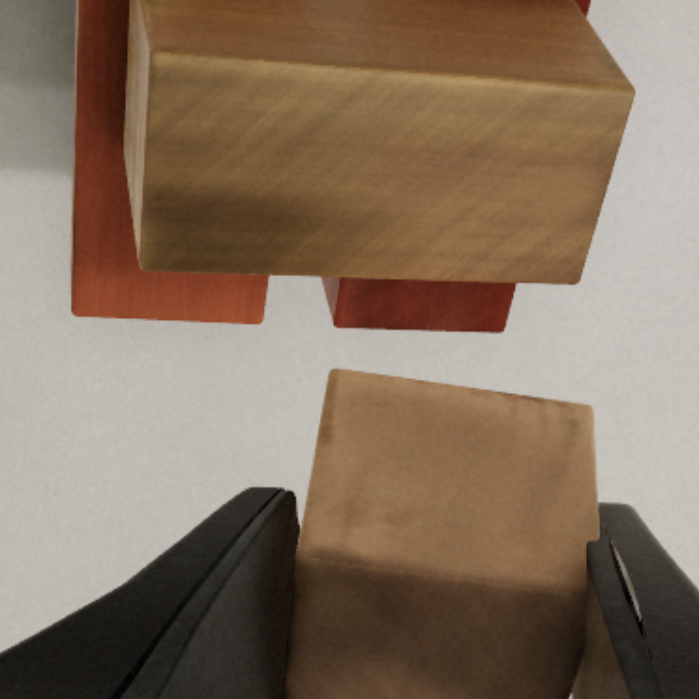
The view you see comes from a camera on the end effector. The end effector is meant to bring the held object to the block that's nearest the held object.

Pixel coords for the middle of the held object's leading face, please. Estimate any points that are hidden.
[444, 480]
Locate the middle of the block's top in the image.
[388, 182]
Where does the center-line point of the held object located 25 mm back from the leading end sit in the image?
[432, 644]
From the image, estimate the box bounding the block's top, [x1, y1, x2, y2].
[137, 48, 641, 291]
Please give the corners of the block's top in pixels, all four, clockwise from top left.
[148, 48], [641, 90], [581, 291], [137, 274]
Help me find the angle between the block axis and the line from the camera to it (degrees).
32 degrees
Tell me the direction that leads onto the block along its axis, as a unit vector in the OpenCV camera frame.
[-0.23, -0.68, 0.70]
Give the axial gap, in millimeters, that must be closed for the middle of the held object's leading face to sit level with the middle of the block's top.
34 mm
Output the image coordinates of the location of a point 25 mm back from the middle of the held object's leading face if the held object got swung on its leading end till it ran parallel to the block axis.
[497, 641]
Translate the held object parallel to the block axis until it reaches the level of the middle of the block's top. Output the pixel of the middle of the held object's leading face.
[388, 310]
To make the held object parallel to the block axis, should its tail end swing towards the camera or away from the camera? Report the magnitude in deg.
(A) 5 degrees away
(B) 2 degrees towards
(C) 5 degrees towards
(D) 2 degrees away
A
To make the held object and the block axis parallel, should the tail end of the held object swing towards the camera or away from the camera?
away
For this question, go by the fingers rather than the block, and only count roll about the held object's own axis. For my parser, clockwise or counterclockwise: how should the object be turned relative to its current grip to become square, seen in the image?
counterclockwise
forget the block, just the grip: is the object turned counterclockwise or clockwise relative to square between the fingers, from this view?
clockwise
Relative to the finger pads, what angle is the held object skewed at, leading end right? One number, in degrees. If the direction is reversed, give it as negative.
0
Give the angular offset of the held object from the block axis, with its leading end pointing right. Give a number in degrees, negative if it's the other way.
15
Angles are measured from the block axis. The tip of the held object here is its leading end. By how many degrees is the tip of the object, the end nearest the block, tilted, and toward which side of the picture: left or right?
15° to the right
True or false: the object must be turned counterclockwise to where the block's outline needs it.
False
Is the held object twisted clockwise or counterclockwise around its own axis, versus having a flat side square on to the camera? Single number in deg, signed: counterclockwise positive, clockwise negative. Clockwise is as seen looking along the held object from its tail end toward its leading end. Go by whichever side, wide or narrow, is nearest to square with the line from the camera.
-5
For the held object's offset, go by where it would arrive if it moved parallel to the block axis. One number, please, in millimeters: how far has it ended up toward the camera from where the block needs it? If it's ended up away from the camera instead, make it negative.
-18 mm
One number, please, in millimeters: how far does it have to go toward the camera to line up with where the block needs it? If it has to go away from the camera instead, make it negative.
+18 mm
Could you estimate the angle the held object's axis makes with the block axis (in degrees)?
15 degrees
